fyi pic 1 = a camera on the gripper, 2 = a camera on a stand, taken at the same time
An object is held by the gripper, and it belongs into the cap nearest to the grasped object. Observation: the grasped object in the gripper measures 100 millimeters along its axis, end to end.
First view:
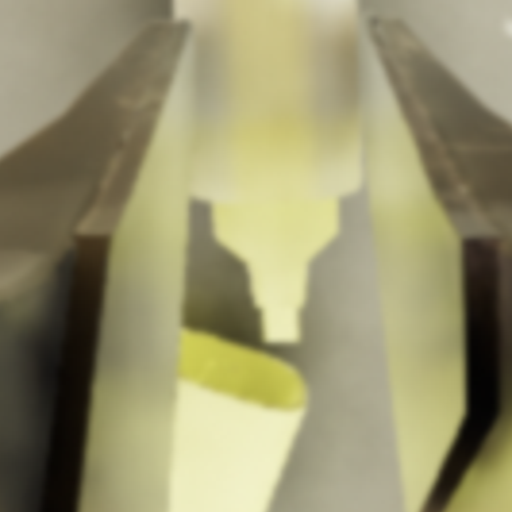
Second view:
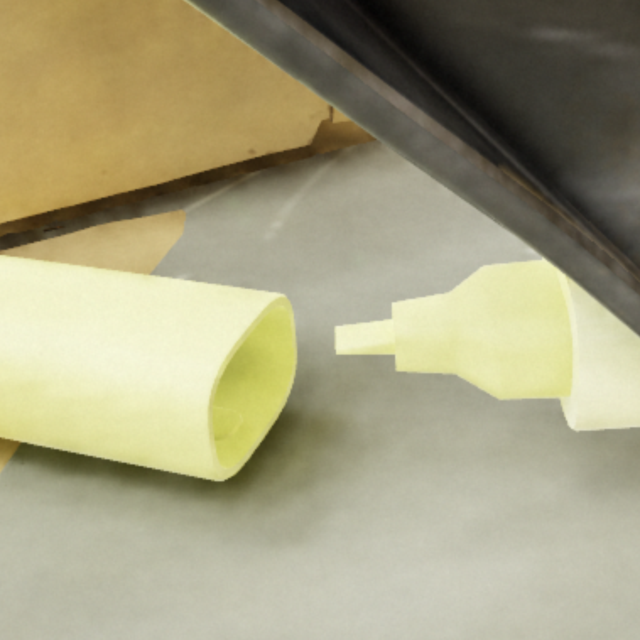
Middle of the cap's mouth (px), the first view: (231, 368)
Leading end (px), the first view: (281, 339)
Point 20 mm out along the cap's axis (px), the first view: (274, 246)
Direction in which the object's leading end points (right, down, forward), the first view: [0.05, 0.98, 0.17]
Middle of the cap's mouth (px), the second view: (255, 384)
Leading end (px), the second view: (335, 340)
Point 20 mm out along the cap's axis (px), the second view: (425, 413)
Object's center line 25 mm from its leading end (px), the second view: (577, 325)
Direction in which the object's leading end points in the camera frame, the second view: [-1.00, 0.06, -0.03]
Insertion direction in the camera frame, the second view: [-0.95, -0.14, 0.28]
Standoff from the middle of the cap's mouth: 12 mm
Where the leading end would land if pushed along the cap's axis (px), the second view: (231, 324)
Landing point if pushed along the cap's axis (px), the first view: (254, 414)
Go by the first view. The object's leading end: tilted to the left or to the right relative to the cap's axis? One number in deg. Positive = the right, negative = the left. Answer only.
21
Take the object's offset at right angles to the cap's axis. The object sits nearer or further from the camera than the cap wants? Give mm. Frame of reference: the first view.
Nearer, 10 mm.
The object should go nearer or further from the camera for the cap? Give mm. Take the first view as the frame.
Further, 10 mm.
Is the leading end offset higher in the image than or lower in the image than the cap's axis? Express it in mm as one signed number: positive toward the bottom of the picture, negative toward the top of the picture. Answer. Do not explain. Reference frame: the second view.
-6
